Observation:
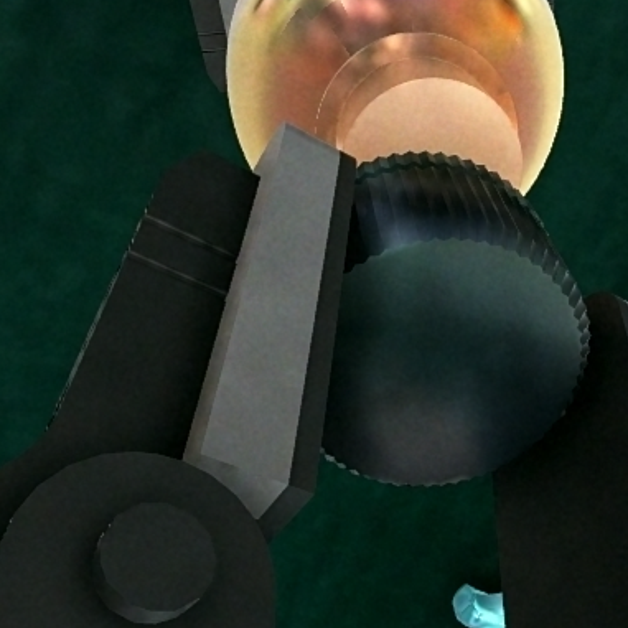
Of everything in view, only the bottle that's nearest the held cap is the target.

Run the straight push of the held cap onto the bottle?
No. Tilt the held cap's back end 3° closer to the camera, pivoting on its leading end. Shift the held cap 6 mm right and 3 mm closer to the camera. Then push it straight on.
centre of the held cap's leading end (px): (414, 285)
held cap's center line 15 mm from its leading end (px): (435, 361)
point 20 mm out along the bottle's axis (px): (455, 227)
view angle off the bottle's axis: 19°
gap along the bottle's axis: 25 mm
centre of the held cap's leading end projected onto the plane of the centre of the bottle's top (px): (394, 206)
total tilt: 3°
